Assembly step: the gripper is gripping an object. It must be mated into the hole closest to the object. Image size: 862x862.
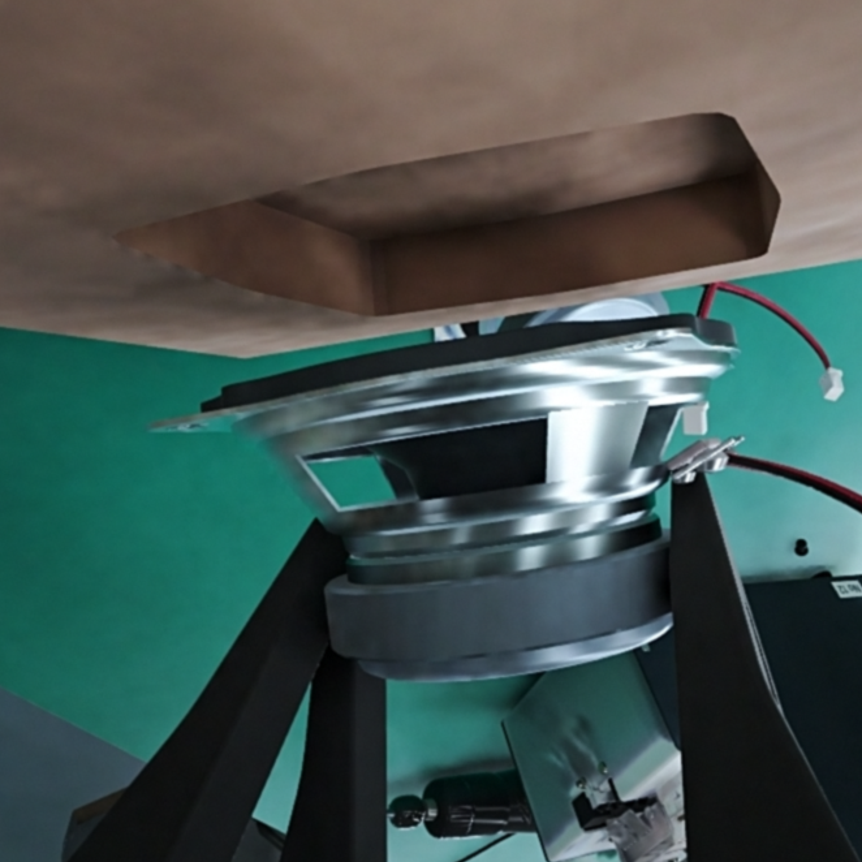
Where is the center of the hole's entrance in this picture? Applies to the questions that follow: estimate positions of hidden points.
(489, 248)
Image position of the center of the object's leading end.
(478, 370)
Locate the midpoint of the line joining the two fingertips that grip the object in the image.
(511, 508)
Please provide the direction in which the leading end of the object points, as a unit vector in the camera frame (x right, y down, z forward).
[-0.14, -0.99, 0.10]
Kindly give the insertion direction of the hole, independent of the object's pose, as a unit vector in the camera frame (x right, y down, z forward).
[-0.09, -0.99, 0.11]
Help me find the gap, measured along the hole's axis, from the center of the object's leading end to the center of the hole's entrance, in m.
0.0145 m
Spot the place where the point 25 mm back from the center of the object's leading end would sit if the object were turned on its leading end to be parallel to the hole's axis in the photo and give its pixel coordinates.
(495, 561)
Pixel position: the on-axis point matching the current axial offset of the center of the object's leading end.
(500, 361)
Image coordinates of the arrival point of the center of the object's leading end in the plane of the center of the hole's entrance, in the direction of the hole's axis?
(468, 263)
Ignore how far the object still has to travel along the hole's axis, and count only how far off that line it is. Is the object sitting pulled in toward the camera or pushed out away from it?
Pushed out away from the camera, 7.2 mm.
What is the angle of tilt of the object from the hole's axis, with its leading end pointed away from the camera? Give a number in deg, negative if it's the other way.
-1
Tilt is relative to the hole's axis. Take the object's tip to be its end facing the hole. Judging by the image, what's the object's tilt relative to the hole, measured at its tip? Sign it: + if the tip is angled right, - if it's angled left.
-3°
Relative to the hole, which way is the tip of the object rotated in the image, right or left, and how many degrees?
Left, 3 degrees
